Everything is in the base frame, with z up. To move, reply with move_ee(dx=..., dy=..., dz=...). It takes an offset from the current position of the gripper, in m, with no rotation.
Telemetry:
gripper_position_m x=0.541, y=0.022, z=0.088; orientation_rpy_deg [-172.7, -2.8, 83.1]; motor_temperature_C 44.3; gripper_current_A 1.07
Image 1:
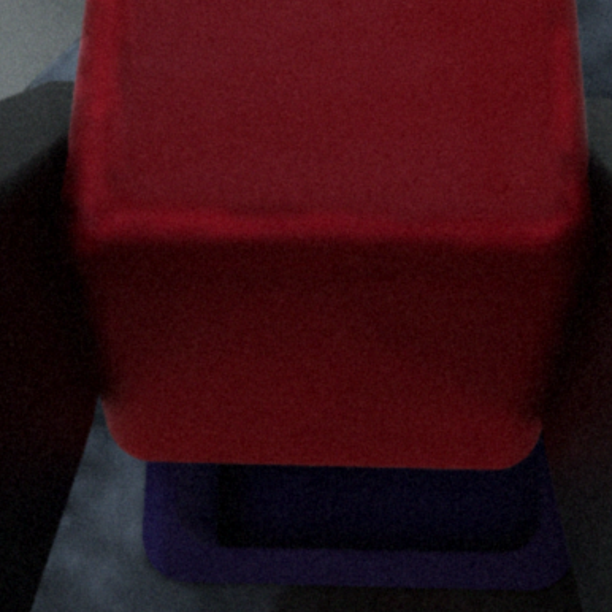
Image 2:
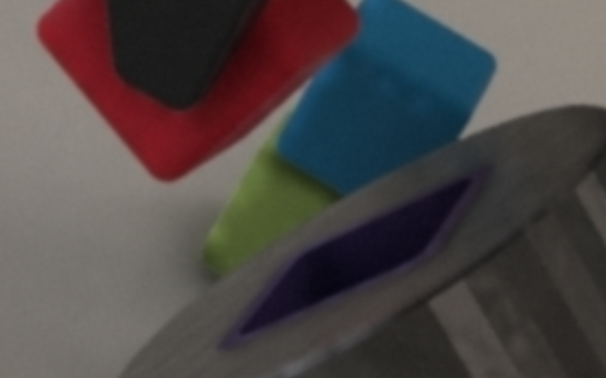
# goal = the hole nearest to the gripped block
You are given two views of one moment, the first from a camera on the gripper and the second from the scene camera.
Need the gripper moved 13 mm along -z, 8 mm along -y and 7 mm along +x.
move_ee(dx=0.007, dy=-0.008, dz=-0.013)
